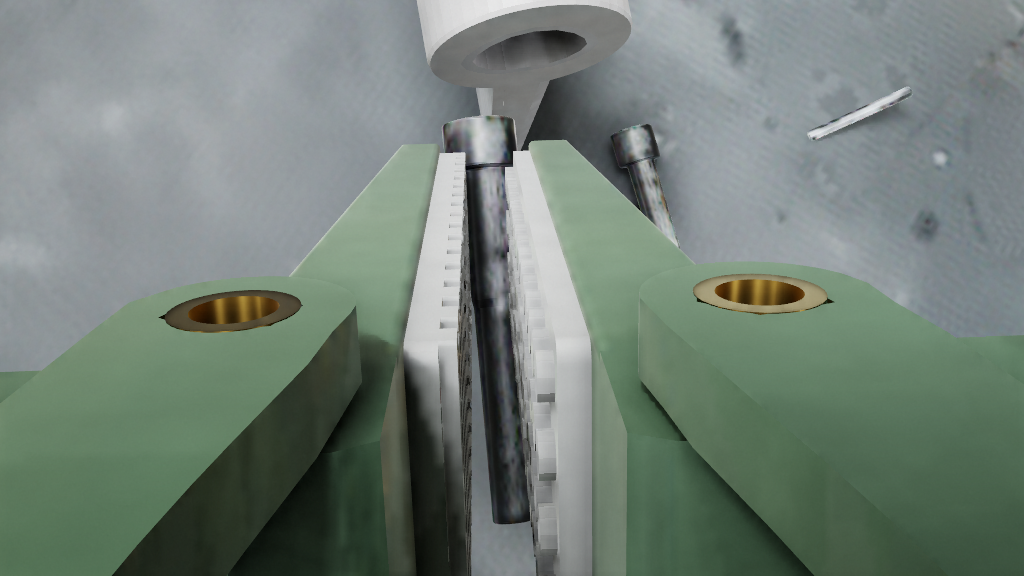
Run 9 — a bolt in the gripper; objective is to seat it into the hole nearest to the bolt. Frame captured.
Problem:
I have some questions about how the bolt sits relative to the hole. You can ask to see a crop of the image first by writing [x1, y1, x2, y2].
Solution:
[110, 0, 560, 450]
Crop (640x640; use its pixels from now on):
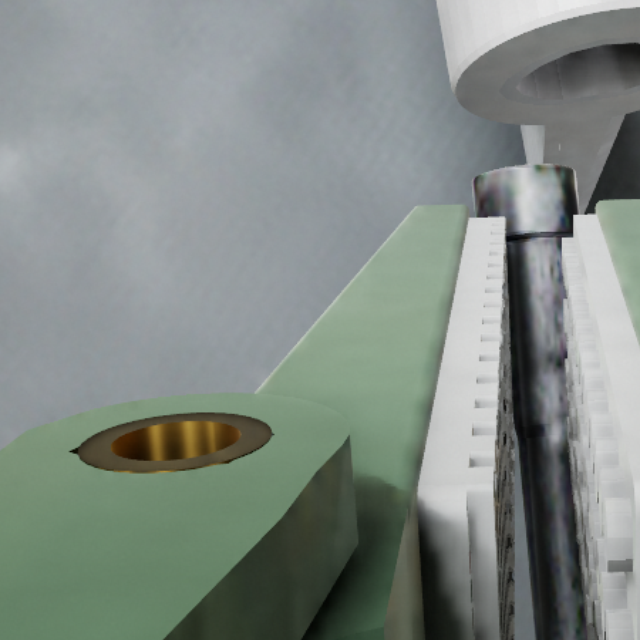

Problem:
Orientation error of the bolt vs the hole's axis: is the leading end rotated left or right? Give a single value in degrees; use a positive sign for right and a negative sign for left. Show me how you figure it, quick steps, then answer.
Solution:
Leading end at (523, 170)
30 mm back along its center line: (555, 509)
If it were straight, that would be at (582, 505)
The difference has a component of 28.5 px left
At about 11.57 px/mm, that's 28.5 / 11.57 = 2.5 mm
Its back end leans asin(2.5 / 30) = 5° that way, so its leading end points right
Final answer: 5

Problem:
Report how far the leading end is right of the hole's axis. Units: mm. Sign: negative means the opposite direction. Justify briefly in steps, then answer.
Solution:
Leading end at (523, 170), hole at (598, 71)
Gap along the axis ≈ 7.9 mm
Pushed straight in, it lands at (508, 86)
Its miss has a component of 91.1 px left
Scale that way ≈ 11.21 px/mm
Offset = 91.1 / 11.21 = 8.1 mm
Final answer: -8.1

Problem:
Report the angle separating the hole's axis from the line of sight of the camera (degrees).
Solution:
69°

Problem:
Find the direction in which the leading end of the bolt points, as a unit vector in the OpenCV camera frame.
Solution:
[-0.10, -0.99, 0.06]

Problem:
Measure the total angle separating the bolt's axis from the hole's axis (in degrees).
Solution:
6°
